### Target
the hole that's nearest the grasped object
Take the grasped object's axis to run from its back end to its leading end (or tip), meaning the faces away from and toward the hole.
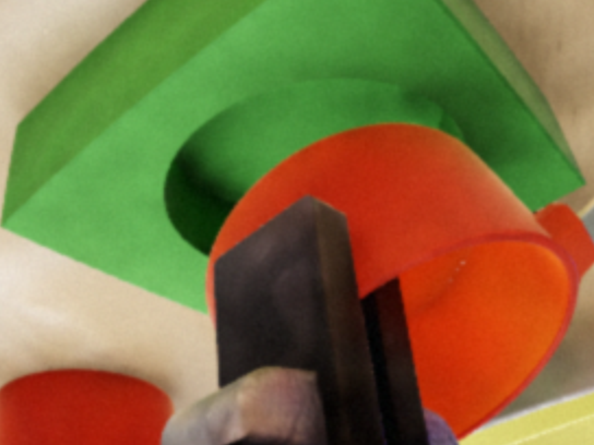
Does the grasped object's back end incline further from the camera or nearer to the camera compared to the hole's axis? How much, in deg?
nearer, 11 degrees
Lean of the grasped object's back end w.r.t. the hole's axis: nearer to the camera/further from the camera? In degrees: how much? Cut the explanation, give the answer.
nearer, 11 degrees
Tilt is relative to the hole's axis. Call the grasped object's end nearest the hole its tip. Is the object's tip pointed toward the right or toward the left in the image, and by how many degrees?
Toward the left, 16°
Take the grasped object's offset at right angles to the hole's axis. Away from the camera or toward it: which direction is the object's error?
Toward the camera.
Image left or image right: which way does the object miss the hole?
Image right
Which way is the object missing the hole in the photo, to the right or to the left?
It's missing it to the right.
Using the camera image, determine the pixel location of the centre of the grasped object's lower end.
(350, 249)
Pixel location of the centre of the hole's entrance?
(318, 192)
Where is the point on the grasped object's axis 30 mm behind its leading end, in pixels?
(424, 358)
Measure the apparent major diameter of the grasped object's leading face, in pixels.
300 px
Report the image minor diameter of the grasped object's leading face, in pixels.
200 px
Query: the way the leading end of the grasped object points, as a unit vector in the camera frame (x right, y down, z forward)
[-0.48, -0.61, 0.64]
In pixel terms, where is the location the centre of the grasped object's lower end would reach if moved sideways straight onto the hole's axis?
(330, 257)
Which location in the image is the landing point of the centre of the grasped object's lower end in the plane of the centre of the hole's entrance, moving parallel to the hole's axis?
(337, 184)
